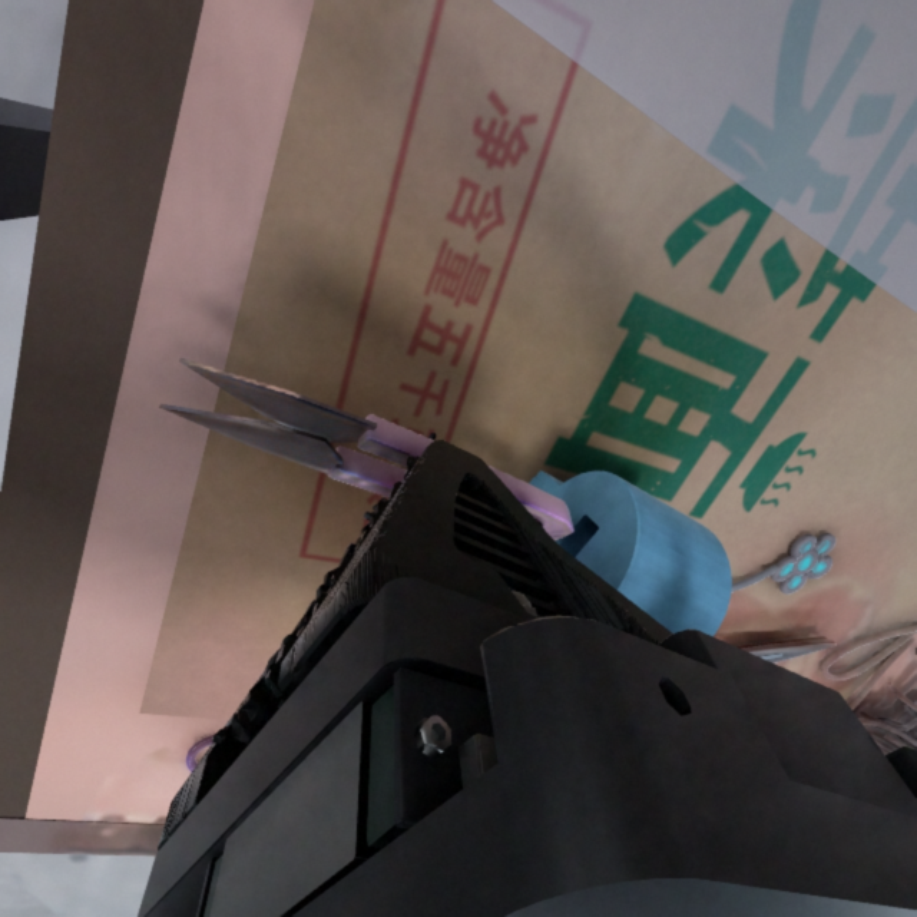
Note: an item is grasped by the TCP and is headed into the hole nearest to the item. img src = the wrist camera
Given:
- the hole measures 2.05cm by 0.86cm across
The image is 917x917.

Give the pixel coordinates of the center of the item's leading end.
(560, 527)

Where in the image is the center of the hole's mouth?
(571, 545)

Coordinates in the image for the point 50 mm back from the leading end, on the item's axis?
(418, 474)

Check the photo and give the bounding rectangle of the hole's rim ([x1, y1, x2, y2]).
[546, 515, 598, 575]

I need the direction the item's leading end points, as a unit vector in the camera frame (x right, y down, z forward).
[0.81, 0.33, 0.49]

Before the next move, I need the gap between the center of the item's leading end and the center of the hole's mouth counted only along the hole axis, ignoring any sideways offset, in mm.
3.7 mm

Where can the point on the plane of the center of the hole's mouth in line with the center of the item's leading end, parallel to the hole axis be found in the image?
(569, 531)

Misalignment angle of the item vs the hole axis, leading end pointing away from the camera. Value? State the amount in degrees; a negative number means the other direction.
5

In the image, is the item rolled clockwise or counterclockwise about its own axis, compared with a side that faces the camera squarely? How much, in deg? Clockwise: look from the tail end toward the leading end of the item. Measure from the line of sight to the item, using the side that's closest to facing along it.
Counterclockwise, 36 deg

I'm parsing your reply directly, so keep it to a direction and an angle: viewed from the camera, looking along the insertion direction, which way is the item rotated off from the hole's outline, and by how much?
clockwise 29°

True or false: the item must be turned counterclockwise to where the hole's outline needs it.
True

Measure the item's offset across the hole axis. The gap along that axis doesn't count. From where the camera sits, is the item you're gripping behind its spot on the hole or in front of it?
Behind

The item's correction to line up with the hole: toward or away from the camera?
Toward

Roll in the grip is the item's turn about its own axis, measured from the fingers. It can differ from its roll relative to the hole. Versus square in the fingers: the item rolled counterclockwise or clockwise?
Clockwise

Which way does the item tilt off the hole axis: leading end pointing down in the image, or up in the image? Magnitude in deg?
Up, 4 deg
